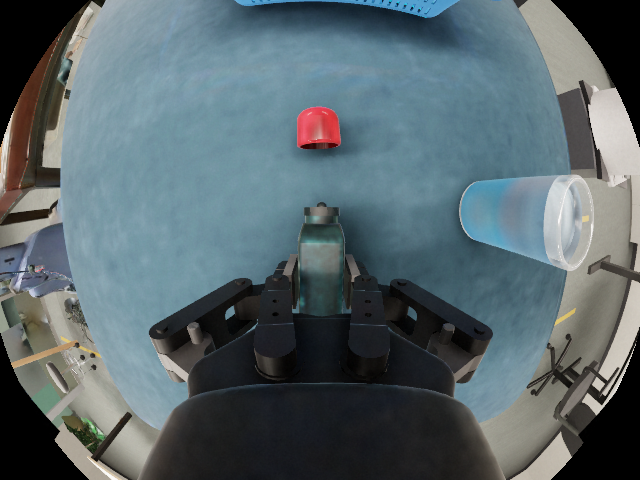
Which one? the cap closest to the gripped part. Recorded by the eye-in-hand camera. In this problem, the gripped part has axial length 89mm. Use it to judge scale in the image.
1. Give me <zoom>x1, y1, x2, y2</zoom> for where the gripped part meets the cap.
<zoom>220, 120, 460, 360</zoom>
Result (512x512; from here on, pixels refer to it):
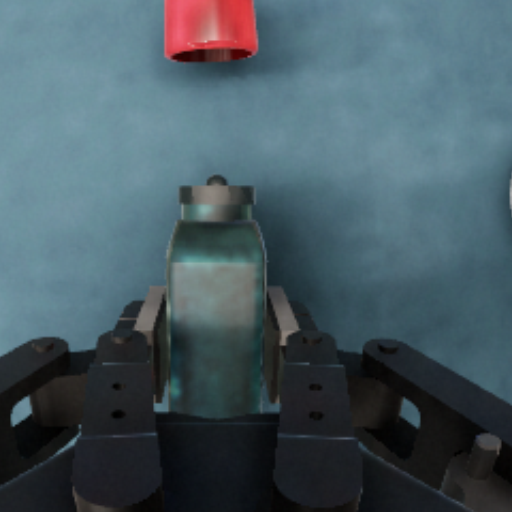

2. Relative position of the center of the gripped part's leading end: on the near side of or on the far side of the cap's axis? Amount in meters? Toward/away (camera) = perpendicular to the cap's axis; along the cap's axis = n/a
Hard to tell from this view: probably between 0.014 m to the near side and 0.002 m to the far side. I'd look again from closer, or from another side.

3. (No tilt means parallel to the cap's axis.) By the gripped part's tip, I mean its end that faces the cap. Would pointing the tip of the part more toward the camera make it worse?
No

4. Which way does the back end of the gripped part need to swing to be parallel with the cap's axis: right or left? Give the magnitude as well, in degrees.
right, 3°

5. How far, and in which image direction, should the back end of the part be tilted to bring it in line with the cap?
3° to the right
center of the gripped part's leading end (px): (217, 174)
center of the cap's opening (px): (211, 55)
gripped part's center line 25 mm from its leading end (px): (216, 256)
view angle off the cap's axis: 80°
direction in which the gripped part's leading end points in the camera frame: [0.01, -0.99, -0.11]
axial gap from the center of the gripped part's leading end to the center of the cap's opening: 0.037 m
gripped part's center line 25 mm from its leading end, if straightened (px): (220, 254)
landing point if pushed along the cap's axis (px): (210, 53)
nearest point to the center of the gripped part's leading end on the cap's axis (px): (217, 173)
